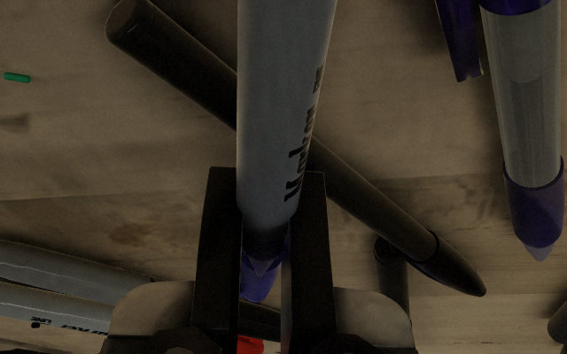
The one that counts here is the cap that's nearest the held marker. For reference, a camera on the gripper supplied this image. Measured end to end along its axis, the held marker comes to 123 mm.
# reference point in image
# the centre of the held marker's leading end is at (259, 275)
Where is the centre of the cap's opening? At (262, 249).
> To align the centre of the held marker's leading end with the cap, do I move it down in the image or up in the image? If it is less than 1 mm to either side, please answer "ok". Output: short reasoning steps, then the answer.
Leading end at (259, 275), cap at (262, 249)
Gap along the axis ≈ 11.6 mm
Pushed straight in, it lands at (257, 286)
Its miss has a component of 36.7 px down in the image
Scale that way ≈ 3.8 px/mm
Offset = 36.7 / 3.8 = 9.7 mm
Answer: Up
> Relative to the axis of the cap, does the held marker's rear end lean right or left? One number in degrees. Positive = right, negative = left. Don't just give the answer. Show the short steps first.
Leading end at (259, 275)
50 mm back along its center line: (270, 165)
If it were straight, that would be at (273, 200)
The difference has a component of 2.7 px left
At about 6.29 px/mm, that's 2.7 / 6.29 = 0.4 mm
Its rear end leans asin(0.4 / 50) = 0° that way
Answer: 0
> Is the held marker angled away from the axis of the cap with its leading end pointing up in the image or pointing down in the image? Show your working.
Leading end at (259, 275)
50 mm back along its center line: (270, 165)
If it were straight, that would be at (273, 200)
The difference has a component of 36.1 px up in the image
At about 5.81 px/mm, that's 36.1 / 5.81 = 6.2 mm
Its rear end leans asin(6.2 / 50) = 7° that way, so its leading end points down in the image
Answer: Down
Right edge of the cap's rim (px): (279, 250)
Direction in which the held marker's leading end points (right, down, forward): [-0.07, 0.50, 0.86]
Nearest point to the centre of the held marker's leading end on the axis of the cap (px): (264, 236)
